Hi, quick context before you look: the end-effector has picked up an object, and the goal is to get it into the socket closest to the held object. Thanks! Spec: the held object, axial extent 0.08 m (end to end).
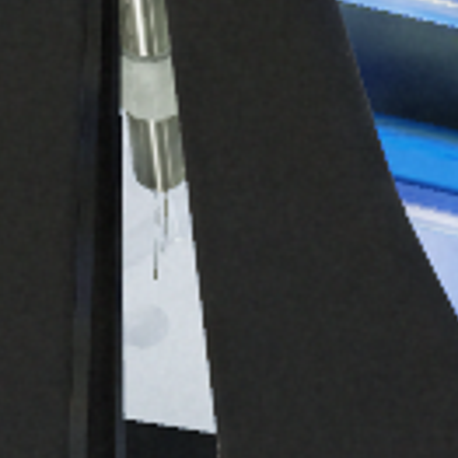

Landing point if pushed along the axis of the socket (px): (173, 360)
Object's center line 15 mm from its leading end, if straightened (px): (140, 133)
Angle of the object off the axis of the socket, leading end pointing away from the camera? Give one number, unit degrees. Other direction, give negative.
1
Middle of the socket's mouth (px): (143, 328)
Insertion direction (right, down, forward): [0.07, 0.61, 0.79]
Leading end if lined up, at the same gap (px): (127, 232)
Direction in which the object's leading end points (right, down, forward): [0.04, 0.60, 0.80]
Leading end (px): (160, 265)
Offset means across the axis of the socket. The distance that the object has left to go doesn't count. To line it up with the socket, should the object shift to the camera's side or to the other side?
the other side
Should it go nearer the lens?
No
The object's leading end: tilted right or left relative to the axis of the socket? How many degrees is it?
1 degree left
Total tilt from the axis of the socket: 2 degrees
